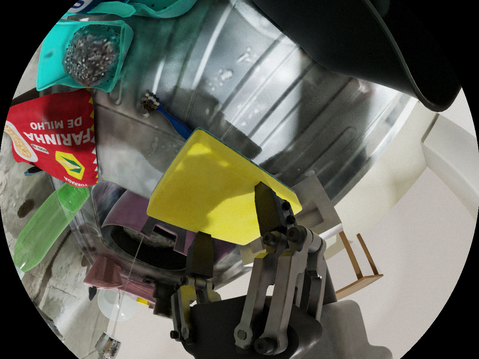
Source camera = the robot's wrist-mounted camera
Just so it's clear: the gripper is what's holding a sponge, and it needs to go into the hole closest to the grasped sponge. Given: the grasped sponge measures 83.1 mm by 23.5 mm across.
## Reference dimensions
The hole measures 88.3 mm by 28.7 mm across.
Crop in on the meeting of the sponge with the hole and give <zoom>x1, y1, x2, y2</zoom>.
<zoom>120, 90, 370, 340</zoom>
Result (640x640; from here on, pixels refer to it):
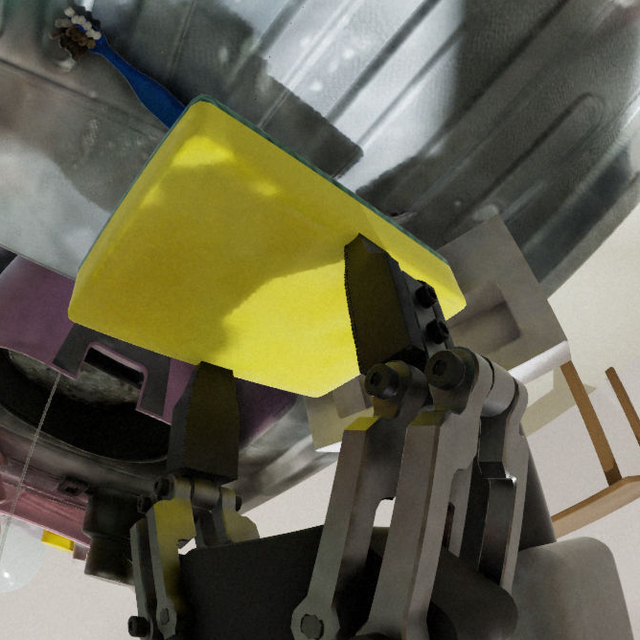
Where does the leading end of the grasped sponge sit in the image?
x=380, y=336
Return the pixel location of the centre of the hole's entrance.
x=415, y=353
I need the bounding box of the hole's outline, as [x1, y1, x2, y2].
[325, 277, 522, 419]
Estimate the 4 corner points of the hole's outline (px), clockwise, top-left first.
x=325, y=364, x=494, y=277, x=522, y=336, x=339, y=419
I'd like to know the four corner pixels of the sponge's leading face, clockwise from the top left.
x=311, y=356, x=447, y=260, x=469, y=306, x=319, y=399
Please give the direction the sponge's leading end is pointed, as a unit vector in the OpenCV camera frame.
[0.73, 0.42, 0.54]
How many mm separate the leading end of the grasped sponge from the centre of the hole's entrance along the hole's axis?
10.9 mm
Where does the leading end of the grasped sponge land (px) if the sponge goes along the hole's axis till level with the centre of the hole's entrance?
x=391, y=341
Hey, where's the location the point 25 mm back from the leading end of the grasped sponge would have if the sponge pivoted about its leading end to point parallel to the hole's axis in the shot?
x=351, y=320
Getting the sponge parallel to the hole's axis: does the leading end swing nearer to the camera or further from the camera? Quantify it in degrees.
11.5° further
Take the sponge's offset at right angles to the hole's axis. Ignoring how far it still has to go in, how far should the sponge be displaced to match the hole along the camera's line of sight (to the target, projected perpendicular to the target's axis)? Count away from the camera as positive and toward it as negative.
-13.6 mm
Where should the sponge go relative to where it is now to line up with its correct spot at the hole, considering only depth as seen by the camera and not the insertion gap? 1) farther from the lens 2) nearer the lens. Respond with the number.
2
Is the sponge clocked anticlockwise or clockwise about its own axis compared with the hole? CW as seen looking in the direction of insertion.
anticlockwise
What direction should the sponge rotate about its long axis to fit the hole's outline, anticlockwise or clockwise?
clockwise
